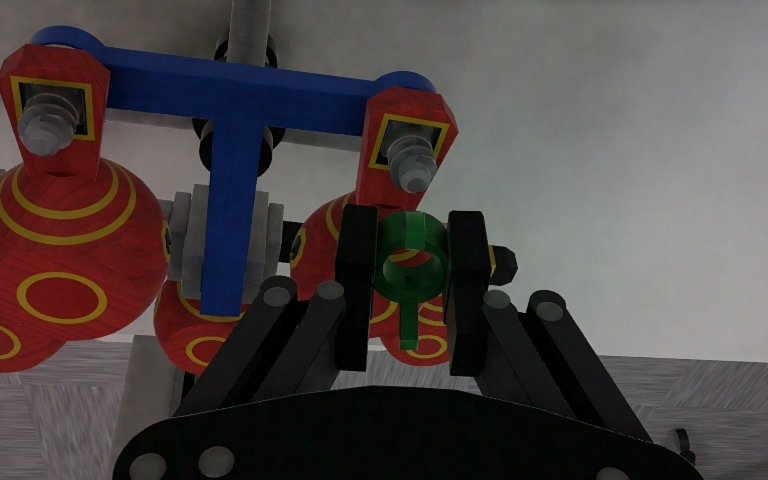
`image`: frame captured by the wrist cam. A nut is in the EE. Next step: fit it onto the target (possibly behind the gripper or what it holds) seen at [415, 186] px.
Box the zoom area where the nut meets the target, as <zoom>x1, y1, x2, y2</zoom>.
<zoom>300, 120, 520, 340</zoom>
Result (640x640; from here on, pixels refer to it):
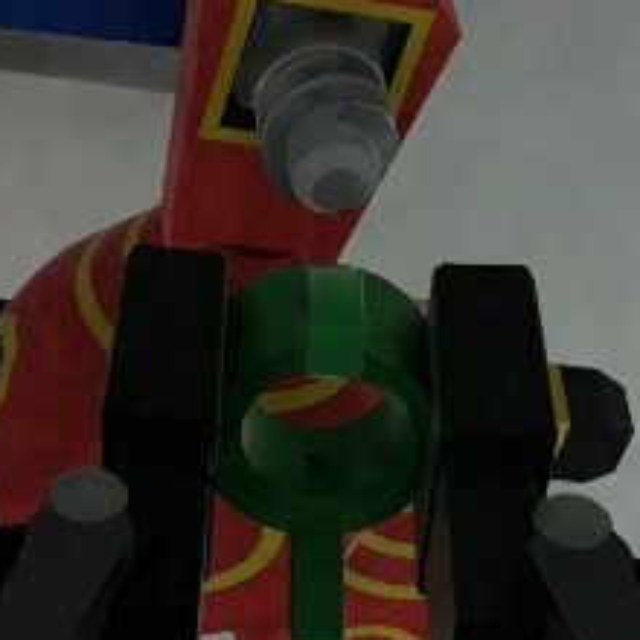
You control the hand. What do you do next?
Swing the nut's back end 2.4° right and 9.4° away from the camera, pivoting on its leading end. Move the nut 3 mm right and 7 mm towards the camera. Then push it straight on.
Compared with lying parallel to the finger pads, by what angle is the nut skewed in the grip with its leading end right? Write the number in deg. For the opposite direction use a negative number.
-1.4
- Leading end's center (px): (317, 356)
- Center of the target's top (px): (336, 192)
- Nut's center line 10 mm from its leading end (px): (320, 436)
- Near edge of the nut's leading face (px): (304, 259)
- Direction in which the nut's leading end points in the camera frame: [0.00, -0.59, 0.81]
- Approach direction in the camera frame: [-0.06, -0.71, 0.71]
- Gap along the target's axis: 11 mm
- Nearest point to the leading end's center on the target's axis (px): (349, 287)
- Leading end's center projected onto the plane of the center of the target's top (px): (305, 261)
